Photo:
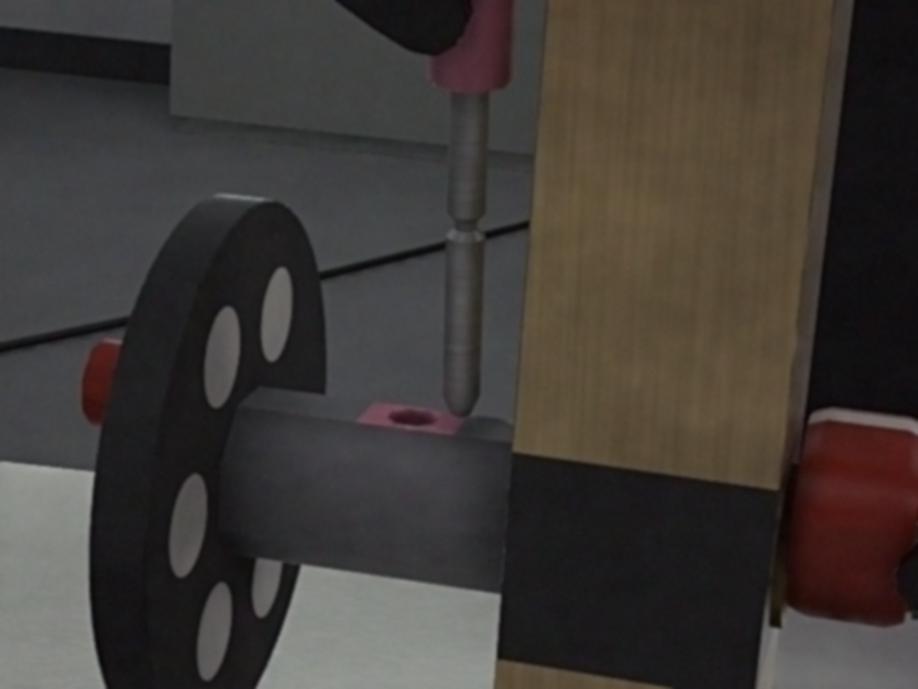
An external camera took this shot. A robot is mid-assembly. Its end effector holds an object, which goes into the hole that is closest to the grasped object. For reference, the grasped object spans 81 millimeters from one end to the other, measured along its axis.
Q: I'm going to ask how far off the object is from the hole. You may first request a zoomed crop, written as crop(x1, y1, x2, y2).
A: crop(360, 240, 610, 490)
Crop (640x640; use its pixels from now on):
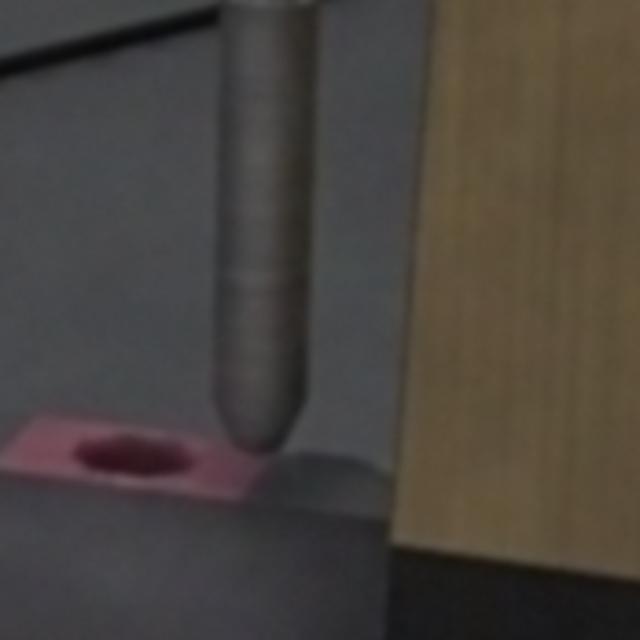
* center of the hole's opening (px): [135, 457]
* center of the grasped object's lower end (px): [257, 446]
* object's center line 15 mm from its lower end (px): [264, 226]
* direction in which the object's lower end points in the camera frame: [-0.03, 0.91, 0.41]
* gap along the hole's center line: 2.4 mm
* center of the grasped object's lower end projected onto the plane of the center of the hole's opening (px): [255, 483]
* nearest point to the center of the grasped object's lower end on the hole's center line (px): [138, 420]
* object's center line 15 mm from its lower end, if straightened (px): [273, 216]
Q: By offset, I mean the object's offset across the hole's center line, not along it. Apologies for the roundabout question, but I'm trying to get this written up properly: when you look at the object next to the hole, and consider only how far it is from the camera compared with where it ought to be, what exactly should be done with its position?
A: Move it farther from the camera
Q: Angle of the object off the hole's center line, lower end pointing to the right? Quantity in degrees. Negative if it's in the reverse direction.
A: 2
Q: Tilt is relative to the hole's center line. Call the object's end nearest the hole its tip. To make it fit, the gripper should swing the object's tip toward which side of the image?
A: Left
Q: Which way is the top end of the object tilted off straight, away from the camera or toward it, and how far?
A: Toward the camera, 7 degrees
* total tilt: 7 deg
